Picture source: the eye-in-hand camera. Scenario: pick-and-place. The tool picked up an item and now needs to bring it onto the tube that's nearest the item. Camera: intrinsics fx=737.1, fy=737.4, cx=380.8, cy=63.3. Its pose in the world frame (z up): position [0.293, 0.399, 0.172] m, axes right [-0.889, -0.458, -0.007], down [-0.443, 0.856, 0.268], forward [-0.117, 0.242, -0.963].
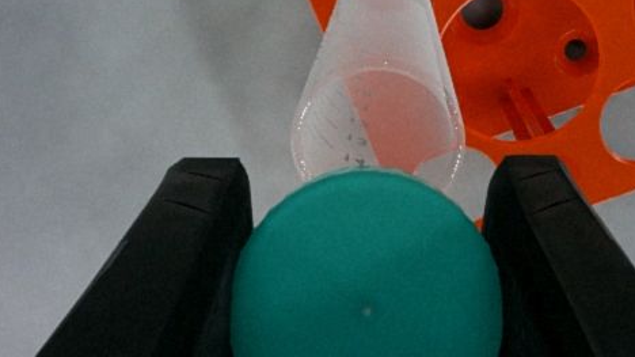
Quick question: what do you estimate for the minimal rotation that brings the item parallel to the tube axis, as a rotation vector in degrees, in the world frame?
[-21, -9, 0]
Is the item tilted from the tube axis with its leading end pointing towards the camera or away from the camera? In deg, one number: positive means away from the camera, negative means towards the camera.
+22.6
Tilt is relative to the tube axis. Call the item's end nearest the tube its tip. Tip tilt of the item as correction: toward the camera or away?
As correction, the tip should be tilted 22.6° toward the camera.
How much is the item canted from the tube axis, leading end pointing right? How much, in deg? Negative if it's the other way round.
-0.1
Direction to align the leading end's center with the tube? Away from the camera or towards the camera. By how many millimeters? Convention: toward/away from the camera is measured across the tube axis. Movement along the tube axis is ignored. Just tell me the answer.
towards, 11 mm
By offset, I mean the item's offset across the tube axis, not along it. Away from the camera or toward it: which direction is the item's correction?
Toward the camera.
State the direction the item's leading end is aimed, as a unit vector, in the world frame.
[-0.16, 0.35, -0.92]
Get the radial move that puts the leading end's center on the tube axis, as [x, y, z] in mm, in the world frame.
[4.1, -9.8, 0.0]
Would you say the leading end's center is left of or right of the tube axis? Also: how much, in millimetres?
0 mm
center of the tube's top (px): [377, 143]
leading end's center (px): [367, 287]
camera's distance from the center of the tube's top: 7.0 cm
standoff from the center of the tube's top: 8 mm
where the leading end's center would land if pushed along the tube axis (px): [369, 243]
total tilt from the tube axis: 22.6°
